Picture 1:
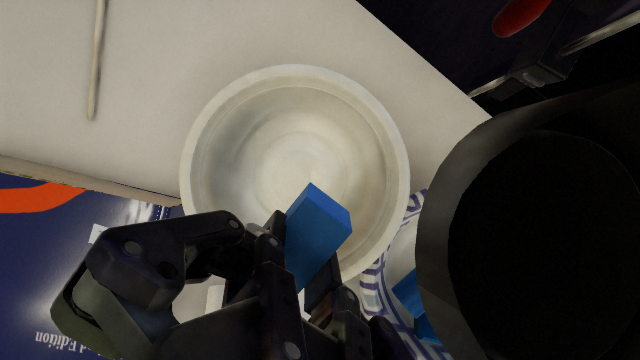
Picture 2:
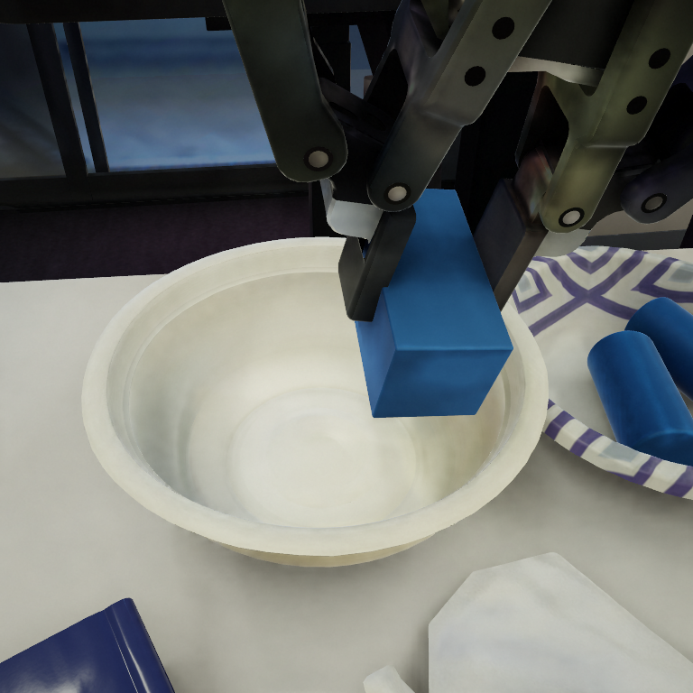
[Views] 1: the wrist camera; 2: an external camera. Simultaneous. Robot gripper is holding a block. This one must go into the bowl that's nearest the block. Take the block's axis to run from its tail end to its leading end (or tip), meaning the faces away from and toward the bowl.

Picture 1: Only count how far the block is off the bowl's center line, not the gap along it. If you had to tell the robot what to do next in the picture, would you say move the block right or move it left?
I'd say move it left.

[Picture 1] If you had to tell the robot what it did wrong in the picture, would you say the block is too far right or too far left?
I'd say it's too far right.

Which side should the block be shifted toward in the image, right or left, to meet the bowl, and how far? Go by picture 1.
Left, 4.2 mm

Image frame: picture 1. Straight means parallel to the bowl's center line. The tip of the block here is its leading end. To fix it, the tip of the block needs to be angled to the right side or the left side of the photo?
It needs to be angled to the left side.

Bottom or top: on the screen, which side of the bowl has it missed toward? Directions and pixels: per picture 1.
bottom

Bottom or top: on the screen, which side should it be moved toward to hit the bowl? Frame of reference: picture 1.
top

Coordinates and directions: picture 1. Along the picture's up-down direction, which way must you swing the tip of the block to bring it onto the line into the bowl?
Downward

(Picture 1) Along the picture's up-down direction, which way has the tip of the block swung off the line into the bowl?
Upward
